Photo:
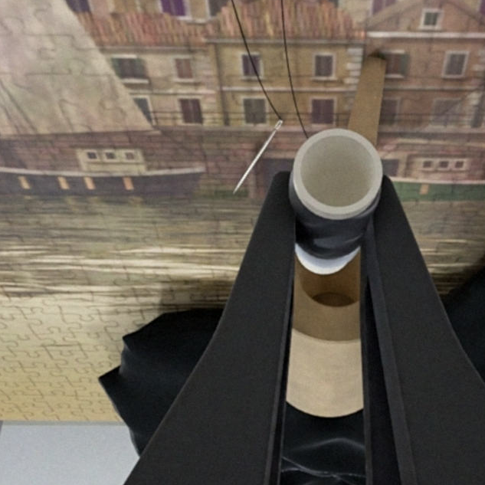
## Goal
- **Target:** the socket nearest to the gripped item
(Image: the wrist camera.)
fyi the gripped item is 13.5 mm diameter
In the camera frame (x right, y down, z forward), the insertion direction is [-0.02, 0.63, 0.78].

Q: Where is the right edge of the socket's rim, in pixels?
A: (372, 277)
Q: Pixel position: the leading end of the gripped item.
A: (324, 245)
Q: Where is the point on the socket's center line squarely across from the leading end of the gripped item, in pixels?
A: (337, 250)
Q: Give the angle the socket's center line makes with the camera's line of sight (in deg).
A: 32.3
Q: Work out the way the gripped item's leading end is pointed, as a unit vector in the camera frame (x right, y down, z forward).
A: [-0.02, 0.26, 0.97]
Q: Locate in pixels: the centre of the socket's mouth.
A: (335, 274)
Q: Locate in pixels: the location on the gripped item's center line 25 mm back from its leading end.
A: (329, 217)
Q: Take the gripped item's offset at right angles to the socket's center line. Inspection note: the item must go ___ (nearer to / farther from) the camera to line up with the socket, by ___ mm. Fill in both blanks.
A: Nearer to, 1 mm
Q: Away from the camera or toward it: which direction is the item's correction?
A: Toward the camera.
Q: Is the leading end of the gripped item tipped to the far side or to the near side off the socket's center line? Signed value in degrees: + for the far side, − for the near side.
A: 23.8
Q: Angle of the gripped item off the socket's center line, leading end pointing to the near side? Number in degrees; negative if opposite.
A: -23.8
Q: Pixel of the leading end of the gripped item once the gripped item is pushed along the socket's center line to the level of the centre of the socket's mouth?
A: (322, 270)
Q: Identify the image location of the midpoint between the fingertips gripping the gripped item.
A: (330, 190)
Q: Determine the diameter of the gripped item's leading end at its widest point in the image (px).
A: 57
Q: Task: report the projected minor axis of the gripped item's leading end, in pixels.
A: 55
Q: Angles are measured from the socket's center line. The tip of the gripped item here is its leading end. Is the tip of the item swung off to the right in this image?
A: No.
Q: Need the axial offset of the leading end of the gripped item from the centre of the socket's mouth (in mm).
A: 9
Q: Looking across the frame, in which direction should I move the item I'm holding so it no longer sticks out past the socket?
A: To the right.
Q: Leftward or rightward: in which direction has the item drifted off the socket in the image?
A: Leftward
